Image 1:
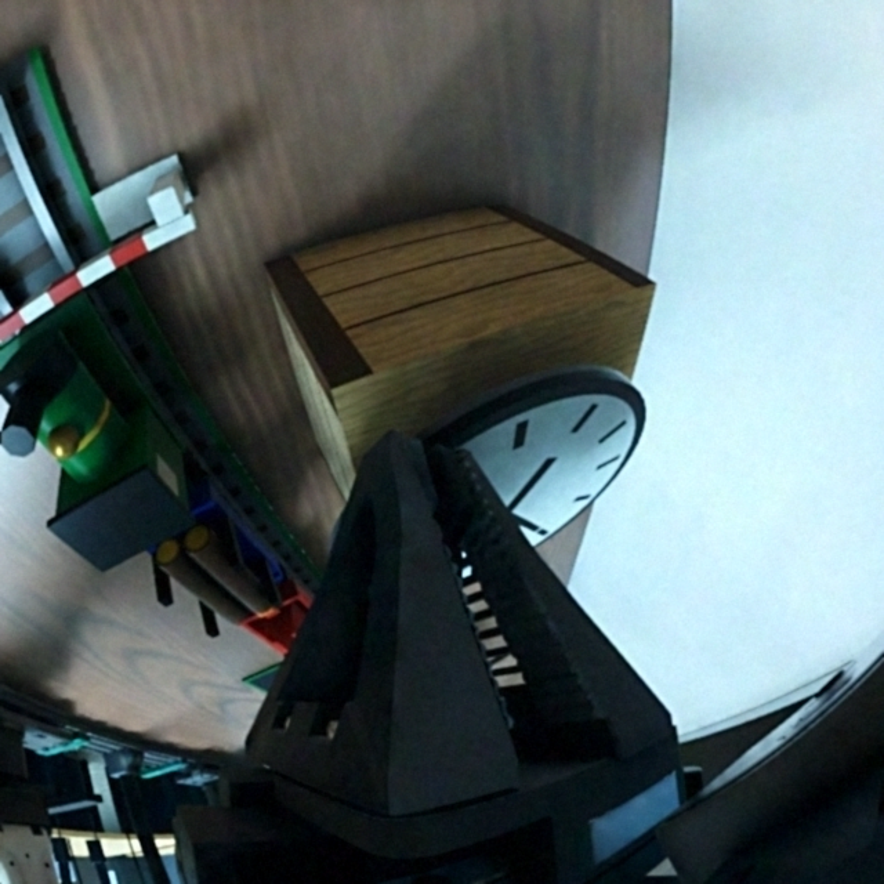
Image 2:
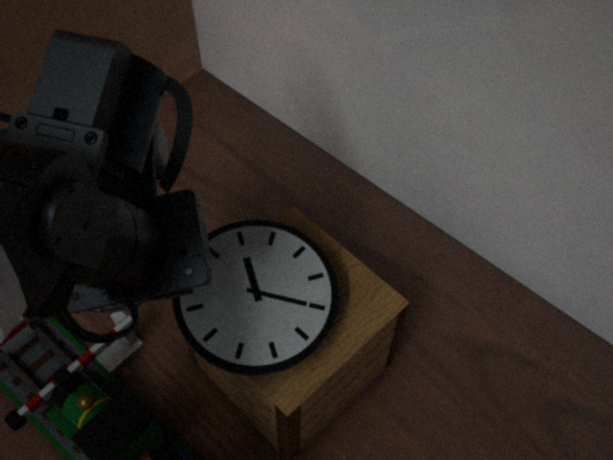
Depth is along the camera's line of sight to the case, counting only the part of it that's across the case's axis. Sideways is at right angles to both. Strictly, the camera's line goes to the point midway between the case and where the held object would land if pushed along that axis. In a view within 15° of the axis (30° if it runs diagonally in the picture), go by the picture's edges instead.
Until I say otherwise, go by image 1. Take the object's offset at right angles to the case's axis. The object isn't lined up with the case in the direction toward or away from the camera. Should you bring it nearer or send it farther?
Farther
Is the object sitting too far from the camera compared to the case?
No
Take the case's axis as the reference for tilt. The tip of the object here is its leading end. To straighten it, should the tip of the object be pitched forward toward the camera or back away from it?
The tip should be pitched back away from the camera.
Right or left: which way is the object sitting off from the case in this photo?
left
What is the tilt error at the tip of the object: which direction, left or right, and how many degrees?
Right, 6°
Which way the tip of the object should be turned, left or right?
It should be turned to the left.
